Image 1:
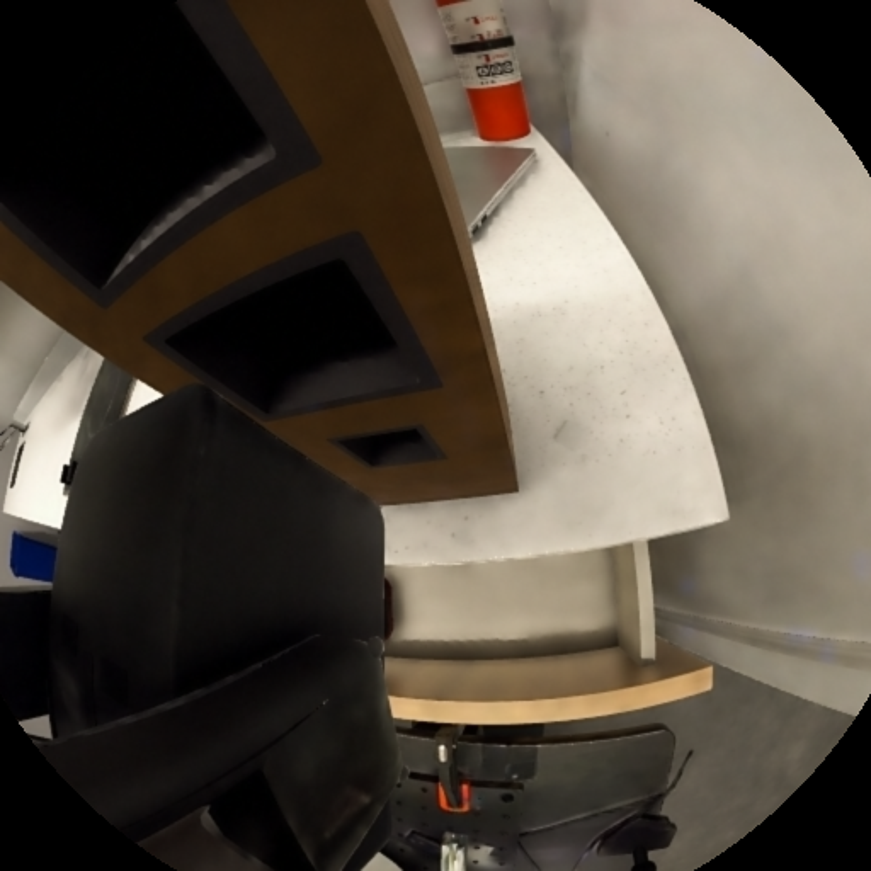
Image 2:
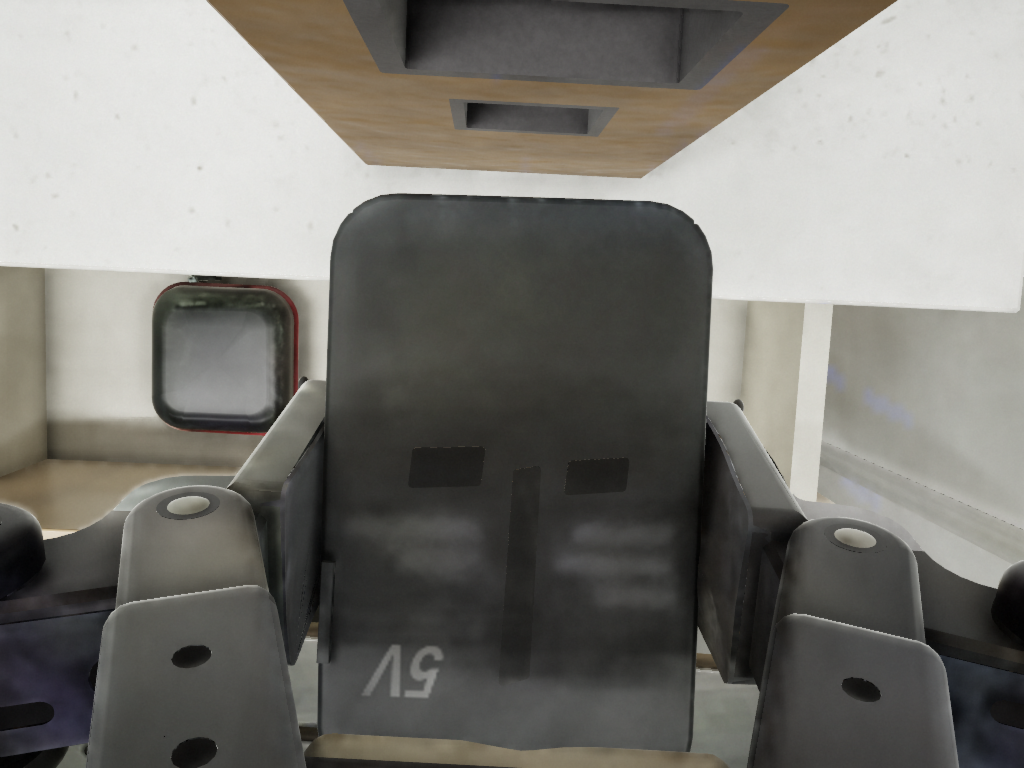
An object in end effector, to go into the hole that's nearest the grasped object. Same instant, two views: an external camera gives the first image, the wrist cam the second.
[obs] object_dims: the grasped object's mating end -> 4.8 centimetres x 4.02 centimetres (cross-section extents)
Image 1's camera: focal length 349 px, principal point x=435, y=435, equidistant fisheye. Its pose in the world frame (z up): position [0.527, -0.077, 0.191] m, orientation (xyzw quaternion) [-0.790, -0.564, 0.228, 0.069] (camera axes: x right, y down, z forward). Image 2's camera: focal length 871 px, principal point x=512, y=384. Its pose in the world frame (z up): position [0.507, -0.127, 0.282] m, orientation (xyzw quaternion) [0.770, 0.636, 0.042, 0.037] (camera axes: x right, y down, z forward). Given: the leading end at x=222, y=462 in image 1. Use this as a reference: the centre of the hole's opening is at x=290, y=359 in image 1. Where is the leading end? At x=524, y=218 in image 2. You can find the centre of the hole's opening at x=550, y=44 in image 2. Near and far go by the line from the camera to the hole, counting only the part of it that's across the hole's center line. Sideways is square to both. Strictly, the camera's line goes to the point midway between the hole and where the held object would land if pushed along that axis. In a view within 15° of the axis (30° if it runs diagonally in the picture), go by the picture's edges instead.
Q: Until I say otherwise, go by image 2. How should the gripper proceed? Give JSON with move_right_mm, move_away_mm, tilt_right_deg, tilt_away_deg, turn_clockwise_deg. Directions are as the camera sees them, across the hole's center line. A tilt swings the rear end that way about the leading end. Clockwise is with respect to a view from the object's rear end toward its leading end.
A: {"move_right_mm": 2.7, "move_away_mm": 10.4, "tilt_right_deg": 0, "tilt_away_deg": 4, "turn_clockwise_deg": 1}
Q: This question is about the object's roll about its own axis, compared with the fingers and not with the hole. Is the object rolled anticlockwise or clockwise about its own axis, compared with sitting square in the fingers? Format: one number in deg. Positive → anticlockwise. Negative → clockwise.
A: 0
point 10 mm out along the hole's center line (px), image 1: x=282, y=397
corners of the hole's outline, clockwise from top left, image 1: x=162, y=340, x=342, y=256, x=421, y=382, x=267, y=414
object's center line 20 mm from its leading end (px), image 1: x=204, y=575
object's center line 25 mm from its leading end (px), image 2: x=517, y=389
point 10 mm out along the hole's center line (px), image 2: x=547, y=110
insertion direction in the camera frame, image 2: [0.04, -0.99, -0.11]
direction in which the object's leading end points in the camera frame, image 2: [0.04, -1.00, -0.03]
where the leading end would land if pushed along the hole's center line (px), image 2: x=533, y=23
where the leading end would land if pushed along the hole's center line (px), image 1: x=252, y=337
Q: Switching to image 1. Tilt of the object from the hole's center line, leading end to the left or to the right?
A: right
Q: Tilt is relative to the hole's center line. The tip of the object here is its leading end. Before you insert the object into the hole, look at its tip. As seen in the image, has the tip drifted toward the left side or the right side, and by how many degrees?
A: The right side, 3 degrees
